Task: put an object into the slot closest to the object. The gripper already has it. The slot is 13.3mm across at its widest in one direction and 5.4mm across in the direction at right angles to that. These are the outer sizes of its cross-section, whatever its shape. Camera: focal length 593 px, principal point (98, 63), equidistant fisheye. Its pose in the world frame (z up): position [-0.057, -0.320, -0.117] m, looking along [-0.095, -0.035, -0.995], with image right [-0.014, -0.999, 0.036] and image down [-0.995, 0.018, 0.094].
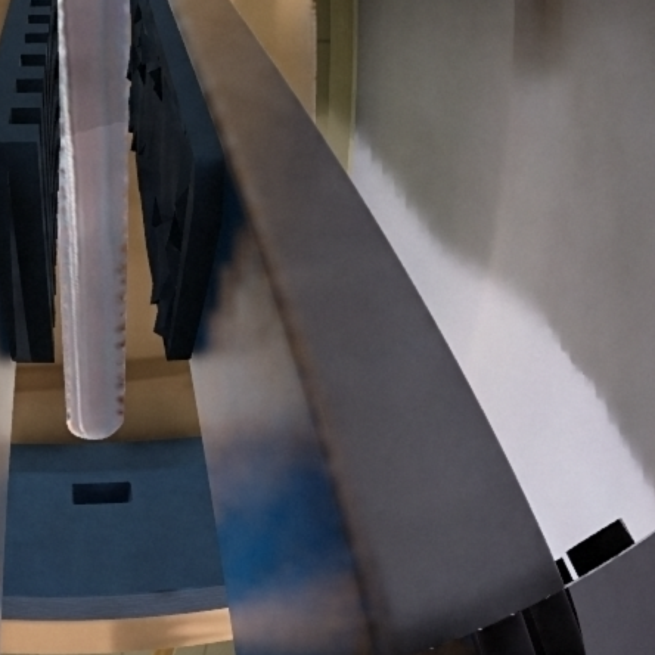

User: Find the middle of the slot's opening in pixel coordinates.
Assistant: (101, 493)
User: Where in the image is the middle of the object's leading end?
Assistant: (93, 436)
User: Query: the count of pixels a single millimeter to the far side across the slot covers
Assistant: 3.8
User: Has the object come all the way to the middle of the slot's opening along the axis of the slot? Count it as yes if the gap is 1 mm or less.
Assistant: No
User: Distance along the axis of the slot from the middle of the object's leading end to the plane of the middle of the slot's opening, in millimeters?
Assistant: 32.0 mm
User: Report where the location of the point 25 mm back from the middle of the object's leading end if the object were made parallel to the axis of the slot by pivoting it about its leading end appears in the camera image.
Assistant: (92, 360)
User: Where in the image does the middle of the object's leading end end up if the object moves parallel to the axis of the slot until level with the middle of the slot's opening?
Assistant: (94, 499)
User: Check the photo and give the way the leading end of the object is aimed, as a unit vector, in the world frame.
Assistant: [-0.99, 0.01, -0.11]
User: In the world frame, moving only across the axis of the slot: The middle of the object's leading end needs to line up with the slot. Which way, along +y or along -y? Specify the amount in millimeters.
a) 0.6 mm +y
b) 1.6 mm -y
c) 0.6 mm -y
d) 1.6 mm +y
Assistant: b
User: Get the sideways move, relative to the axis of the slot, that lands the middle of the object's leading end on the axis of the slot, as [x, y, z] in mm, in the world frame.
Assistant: [0.6, -1.6, -1.6]
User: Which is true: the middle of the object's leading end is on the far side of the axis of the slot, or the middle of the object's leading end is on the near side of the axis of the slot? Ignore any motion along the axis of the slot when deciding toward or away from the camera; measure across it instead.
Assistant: Near side
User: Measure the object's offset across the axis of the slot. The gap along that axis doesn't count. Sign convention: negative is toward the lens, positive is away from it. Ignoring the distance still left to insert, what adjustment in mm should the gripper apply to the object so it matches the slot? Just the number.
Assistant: 1.7
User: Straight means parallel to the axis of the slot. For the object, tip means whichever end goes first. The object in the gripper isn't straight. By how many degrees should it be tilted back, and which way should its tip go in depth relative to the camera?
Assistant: 14°, tip away from the camera
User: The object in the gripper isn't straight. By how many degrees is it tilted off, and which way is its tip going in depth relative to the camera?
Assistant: 14°, tip toward the camera
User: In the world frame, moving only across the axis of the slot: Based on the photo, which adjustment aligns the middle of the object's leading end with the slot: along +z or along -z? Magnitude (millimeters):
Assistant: 1.6 mm -z
